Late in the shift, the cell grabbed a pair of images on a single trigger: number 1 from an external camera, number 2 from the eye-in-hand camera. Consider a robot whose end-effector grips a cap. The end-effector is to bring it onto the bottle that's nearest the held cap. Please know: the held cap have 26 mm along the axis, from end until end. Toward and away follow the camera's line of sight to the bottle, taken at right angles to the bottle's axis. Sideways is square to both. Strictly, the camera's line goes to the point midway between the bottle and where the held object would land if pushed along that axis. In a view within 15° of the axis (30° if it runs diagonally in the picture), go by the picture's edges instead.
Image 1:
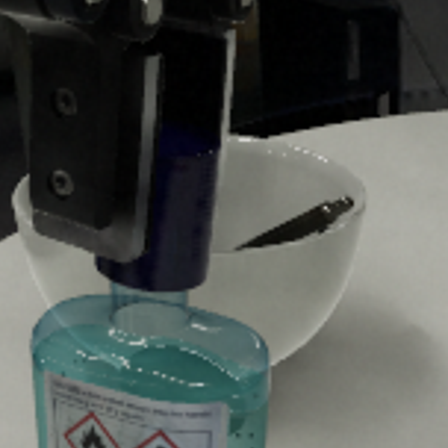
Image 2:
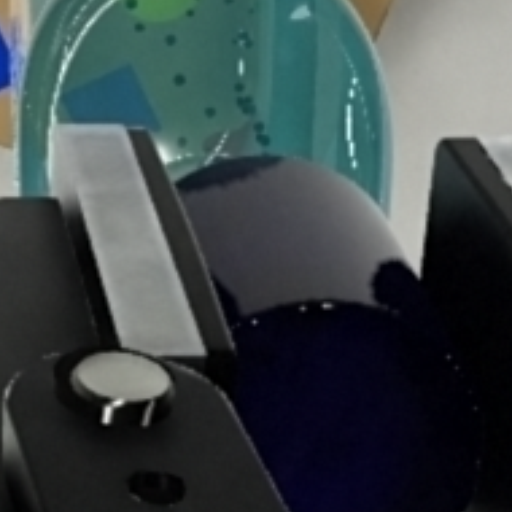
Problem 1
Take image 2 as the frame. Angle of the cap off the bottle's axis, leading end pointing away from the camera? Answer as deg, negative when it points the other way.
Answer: -7
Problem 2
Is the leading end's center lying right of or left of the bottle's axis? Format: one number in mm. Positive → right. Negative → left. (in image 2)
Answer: 2.0
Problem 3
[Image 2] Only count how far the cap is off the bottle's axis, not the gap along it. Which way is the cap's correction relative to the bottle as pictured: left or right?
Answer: Left
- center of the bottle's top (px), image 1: [151, 317]
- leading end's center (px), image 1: [152, 268]
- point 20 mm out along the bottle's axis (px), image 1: [146, 219]
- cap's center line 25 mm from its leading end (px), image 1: [160, 142]
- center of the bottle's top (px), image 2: [216, 254]
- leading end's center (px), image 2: [254, 287]
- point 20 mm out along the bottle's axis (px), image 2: [242, 342]
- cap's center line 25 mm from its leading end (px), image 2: [310, 448]
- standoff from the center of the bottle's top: 9.4 mm
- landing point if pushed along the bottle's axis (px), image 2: [241, 248]
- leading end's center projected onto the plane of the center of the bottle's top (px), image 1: [153, 313]
